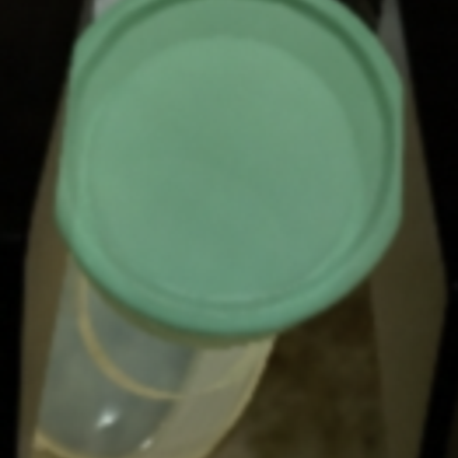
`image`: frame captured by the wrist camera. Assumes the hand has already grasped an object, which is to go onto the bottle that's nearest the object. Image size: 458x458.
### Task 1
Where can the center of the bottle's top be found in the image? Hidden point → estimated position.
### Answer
(186, 289)

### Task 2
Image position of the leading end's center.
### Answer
(216, 191)

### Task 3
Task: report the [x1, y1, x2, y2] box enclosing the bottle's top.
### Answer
[86, 189, 284, 395]

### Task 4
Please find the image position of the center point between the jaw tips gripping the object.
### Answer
(229, 79)

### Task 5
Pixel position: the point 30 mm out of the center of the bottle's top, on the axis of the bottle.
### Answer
(244, 247)

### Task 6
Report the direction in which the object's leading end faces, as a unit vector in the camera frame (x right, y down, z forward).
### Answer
[-0.12, 0.34, 0.93]

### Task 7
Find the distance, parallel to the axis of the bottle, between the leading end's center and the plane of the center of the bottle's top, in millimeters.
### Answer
Unclear when looking along the axis: about 17 to 31 mm. A look from the side would settle it.

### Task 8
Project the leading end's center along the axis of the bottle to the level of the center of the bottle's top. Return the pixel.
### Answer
(180, 230)

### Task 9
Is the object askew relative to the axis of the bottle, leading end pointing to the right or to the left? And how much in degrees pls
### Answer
6 degrees right

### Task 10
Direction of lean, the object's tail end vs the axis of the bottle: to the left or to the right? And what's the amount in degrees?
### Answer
6 degrees left

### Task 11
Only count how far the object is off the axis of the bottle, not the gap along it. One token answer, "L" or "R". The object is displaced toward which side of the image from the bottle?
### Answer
L

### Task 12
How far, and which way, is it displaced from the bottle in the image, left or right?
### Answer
0.8 mm left

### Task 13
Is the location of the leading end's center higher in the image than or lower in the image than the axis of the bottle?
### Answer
Higher

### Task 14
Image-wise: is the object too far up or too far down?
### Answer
Too far up

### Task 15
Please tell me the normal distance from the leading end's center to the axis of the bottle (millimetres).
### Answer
5.6
